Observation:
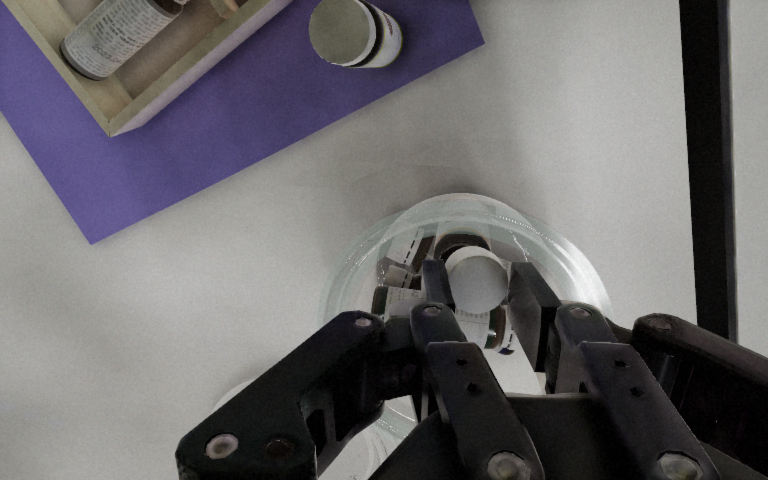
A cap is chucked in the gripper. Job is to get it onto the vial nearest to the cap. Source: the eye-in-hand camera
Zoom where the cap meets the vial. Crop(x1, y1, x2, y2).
crop(410, 220, 530, 340)
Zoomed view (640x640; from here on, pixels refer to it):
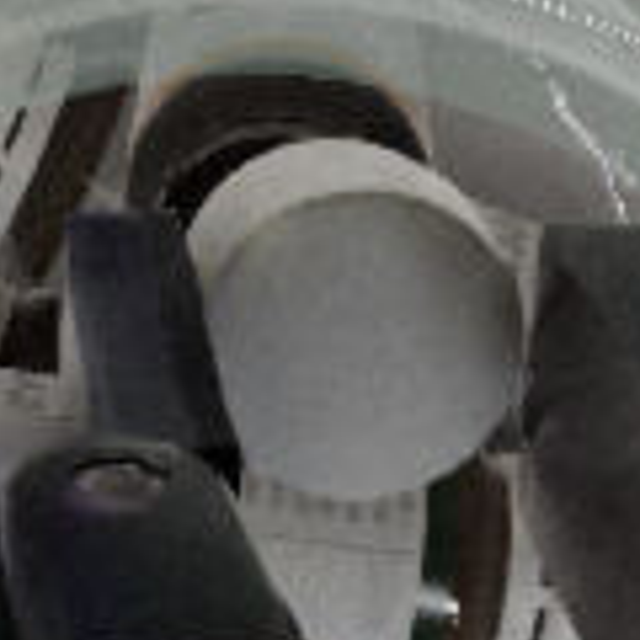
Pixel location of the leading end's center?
(326, 283)
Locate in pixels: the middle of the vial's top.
(276, 250)
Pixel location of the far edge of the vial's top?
(276, 362)
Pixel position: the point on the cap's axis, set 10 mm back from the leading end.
(350, 330)
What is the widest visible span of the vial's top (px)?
249 px
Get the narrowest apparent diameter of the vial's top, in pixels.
223 px
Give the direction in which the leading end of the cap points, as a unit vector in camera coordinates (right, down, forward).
[0.02, -0.24, 0.97]
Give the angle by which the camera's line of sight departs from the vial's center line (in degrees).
23°
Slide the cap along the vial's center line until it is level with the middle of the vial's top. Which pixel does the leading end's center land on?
(324, 208)
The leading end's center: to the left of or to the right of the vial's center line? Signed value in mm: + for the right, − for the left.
+3
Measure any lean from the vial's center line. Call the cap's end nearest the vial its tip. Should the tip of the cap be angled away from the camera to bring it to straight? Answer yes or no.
no
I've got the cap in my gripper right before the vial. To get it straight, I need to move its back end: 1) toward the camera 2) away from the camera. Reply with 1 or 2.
2
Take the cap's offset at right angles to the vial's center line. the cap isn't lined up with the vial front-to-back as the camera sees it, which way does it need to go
back, away from the camera
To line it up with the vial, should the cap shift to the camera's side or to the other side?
the other side
